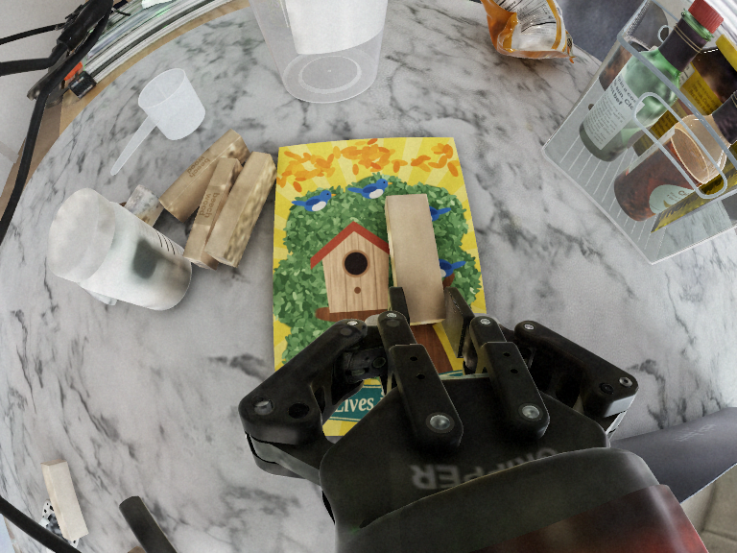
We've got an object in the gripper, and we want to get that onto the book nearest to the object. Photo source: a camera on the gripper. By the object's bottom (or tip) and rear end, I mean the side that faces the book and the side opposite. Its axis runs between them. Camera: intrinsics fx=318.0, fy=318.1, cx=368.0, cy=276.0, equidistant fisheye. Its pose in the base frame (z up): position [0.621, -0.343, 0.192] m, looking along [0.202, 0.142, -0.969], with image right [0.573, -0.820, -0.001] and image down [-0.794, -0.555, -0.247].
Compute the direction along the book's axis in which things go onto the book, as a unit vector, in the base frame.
[0.00, 0.00, -1.00]

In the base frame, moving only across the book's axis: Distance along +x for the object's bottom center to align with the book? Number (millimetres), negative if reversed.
-13.3

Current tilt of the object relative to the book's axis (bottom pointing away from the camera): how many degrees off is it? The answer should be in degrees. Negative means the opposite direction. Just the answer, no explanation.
-3

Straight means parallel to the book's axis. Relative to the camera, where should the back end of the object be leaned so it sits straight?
Toward the camera

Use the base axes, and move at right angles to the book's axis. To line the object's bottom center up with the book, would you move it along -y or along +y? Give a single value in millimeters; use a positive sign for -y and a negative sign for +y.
-15.0

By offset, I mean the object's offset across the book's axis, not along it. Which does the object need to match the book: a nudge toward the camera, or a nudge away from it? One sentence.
It needs a nudge toward the camera.

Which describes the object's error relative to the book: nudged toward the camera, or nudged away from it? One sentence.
It's nudged away from the camera.

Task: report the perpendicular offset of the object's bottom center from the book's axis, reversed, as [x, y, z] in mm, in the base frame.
[-13.3, 15.0, 0.0]

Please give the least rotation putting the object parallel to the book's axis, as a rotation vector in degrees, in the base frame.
[0, -3, 0]

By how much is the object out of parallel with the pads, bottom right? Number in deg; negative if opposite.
0

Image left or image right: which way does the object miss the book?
Image right

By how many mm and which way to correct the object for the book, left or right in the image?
18.4 mm left
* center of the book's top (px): (377, 268)
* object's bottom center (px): (411, 261)
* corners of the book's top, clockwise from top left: (278, 146), (453, 137), (496, 418), (278, 436)
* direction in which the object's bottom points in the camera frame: [-0.02, 0.28, 0.96]
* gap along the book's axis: 5.2 mm
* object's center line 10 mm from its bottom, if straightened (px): (413, 256)
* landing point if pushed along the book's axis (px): (410, 264)
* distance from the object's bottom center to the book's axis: 20.0 mm
